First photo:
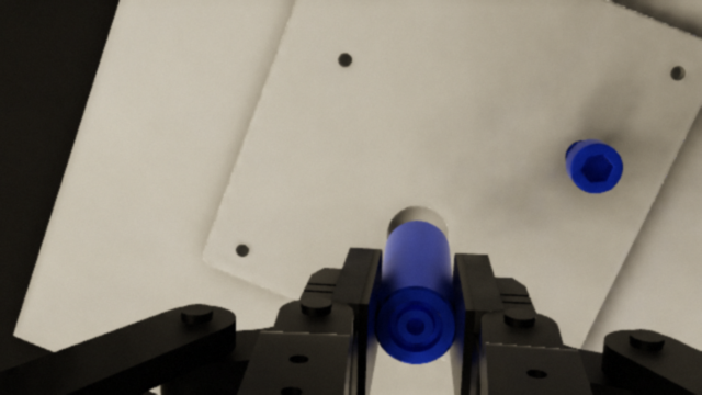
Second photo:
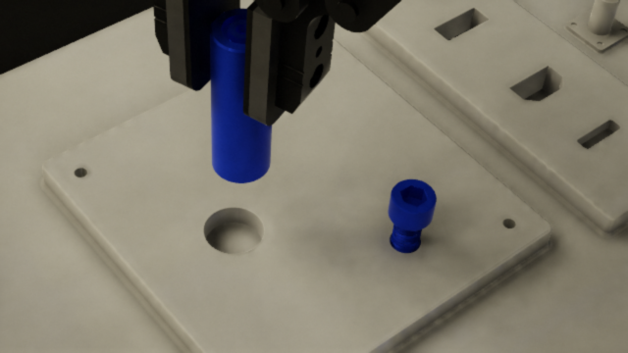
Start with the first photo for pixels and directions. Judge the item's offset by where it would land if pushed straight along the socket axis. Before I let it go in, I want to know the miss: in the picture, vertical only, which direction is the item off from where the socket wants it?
Up
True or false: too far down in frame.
False
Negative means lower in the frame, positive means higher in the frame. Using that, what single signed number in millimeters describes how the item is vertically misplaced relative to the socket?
+3.0 mm
